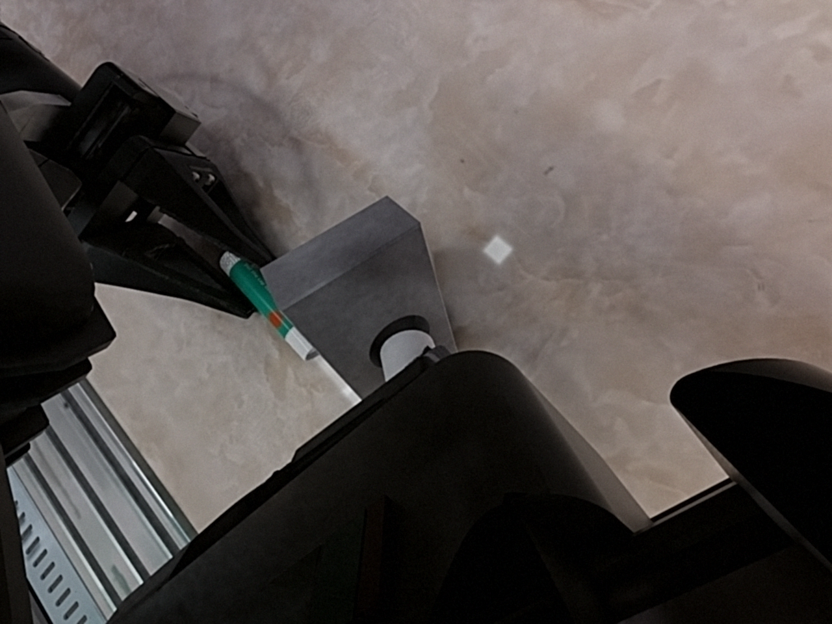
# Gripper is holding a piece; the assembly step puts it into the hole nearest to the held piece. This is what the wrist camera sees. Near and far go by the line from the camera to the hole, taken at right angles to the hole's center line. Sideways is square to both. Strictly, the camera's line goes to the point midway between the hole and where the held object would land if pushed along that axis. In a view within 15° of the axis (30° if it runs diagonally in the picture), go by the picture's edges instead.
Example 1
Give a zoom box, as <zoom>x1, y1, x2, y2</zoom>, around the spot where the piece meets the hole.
<zoom>340, 310, 450, 420</zoom>
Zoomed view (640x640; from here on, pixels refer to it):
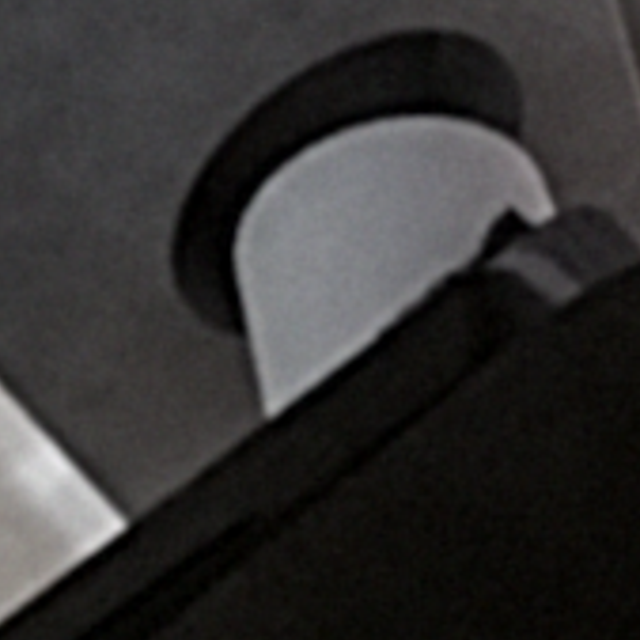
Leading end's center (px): (393, 236)
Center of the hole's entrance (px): (354, 189)
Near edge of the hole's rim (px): (276, 87)
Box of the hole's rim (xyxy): [171, 28, 522, 337]
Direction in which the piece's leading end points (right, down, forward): [-0.22, -0.62, 0.75]
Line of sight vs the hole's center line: 54.1°
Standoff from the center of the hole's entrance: 4.6 mm
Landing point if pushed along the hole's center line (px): (356, 188)
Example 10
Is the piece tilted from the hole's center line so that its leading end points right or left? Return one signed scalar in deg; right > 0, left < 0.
15.2
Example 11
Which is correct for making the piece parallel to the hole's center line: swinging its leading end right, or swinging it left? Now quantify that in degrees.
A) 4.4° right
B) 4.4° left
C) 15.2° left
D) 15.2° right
C
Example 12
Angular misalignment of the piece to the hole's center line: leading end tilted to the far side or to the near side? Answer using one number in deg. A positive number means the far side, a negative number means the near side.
11.0
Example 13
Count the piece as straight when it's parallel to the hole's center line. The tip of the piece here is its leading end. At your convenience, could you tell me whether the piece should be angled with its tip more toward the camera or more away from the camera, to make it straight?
Toward
